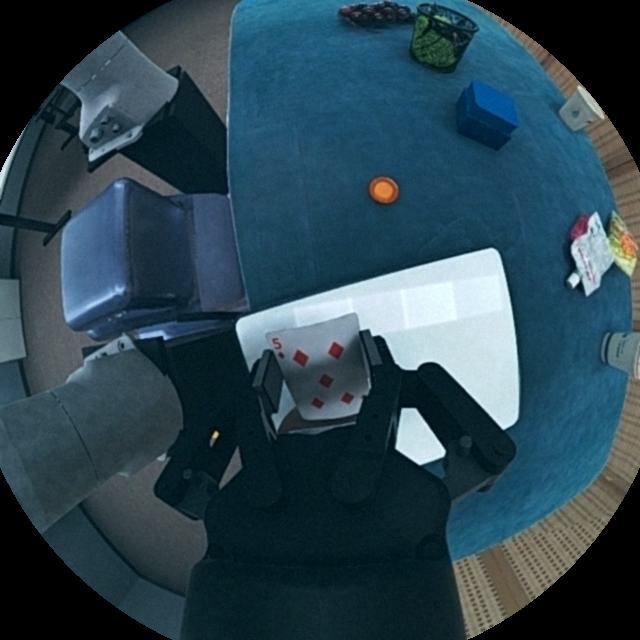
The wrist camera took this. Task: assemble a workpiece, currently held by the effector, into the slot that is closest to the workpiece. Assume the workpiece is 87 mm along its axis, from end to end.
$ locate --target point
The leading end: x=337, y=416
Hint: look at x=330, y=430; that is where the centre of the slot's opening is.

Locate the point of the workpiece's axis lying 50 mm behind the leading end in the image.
x=324, y=371
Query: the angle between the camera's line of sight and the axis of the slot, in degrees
39 degrees
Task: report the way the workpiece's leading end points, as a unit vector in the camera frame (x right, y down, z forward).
[0.22, 0.84, 0.49]
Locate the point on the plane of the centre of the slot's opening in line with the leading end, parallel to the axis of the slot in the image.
x=339, y=422
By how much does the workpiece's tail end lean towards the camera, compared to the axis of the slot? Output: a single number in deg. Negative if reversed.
+4
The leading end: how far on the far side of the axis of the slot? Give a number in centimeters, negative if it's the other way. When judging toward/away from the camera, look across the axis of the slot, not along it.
+0.56
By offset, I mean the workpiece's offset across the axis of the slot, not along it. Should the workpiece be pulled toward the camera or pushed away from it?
pulled
